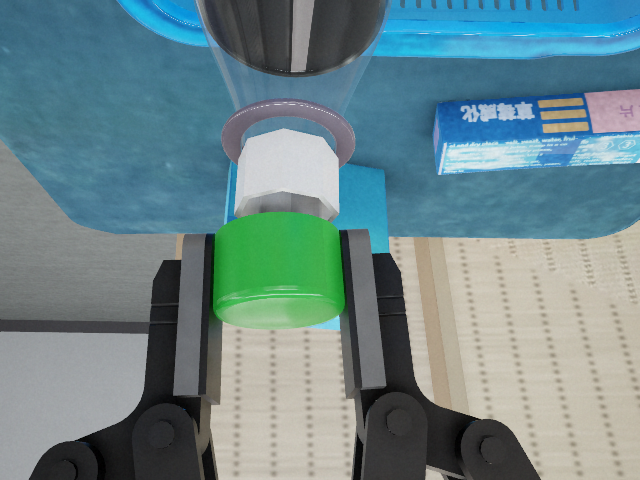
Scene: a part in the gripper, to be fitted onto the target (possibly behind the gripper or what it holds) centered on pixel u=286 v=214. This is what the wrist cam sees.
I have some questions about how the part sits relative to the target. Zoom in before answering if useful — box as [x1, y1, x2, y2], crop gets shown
[150, 130, 380, 360]
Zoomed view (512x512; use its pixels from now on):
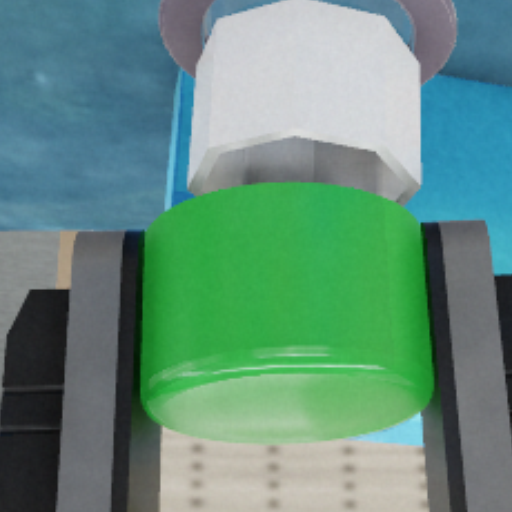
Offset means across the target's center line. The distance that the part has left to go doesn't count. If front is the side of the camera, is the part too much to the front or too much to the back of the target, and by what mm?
Too much to the back, 5 mm.
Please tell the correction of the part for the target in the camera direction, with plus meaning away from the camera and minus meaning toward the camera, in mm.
-5 mm
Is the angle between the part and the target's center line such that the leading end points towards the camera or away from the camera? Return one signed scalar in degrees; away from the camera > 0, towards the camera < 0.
-1
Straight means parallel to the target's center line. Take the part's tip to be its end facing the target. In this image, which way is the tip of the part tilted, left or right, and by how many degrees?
Left, 3 degrees
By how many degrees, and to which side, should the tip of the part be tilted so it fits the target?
3° to the right
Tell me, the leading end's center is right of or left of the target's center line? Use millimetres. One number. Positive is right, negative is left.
-2
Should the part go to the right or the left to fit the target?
It should go to the right.
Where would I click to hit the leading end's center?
(284, 244)
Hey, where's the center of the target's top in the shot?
(303, 187)
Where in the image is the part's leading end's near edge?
(285, 182)
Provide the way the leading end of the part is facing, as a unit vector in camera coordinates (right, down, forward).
[-0.06, -0.91, 0.40]
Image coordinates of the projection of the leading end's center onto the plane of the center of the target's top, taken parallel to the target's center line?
(285, 209)
